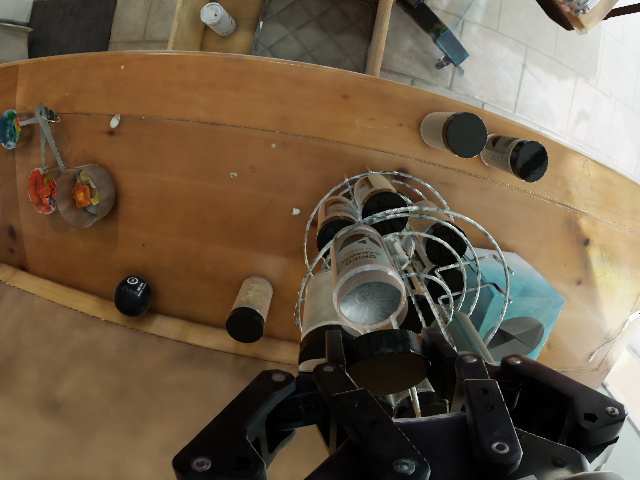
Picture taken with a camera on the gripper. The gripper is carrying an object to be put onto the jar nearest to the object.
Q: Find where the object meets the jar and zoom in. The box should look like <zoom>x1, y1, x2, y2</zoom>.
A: <zoom>260, 220, 470, 430</zoom>
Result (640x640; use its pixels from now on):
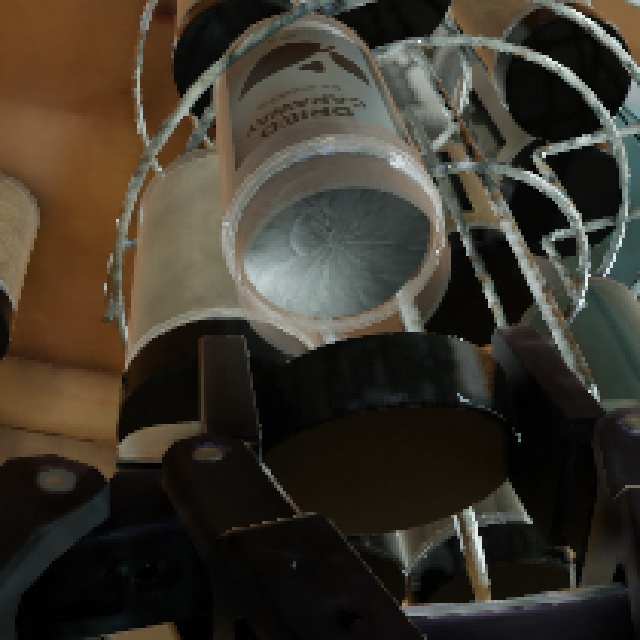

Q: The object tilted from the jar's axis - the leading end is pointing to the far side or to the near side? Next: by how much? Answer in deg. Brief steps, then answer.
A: Leading end at x=374, y=411
10 mm back along its center line: x=382, y=464
If it were straight, that would be at x=384, y=453
The difference has a component of 11.7 px to the far side
At about 4.38 px/mm, that's 11.7 / 4.38 = 2.7 mm
Its tail end leans asin(2.7 / 10) = 16° that way, so its leading end points to the near side
=> 16° to the near side

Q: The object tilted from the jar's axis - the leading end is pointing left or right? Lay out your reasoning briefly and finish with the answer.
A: Leading end at x=374, y=411
10 mm back along its center line: x=382, y=464
If it were straight, that would be at x=384, y=453
The difference has a component of 3.9 px left
At about 6.45 px/mm, that's 3.9 / 6.45 = 0.6 mm
Its tail end leans asin(0.6 / 10) = 3° that way, so its leading end points right
=> right

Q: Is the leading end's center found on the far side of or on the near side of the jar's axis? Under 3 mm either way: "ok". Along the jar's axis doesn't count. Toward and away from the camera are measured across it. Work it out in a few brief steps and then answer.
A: Leading end at x=374, y=411, jar at x=344, y=277
Gap along the axis ≈ 29.1 mm
Pushed straight on, it lands at x=351, y=308
Its miss has a component of 31.4 px to the far side
Scale that way ≈ 4.35 px/mm
Offset = 31.4 / 4.35 = 7.2 mm
=> far side
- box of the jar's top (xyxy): [235, 181, 451, 362]
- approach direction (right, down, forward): [0.01, -0.37, 0.93]
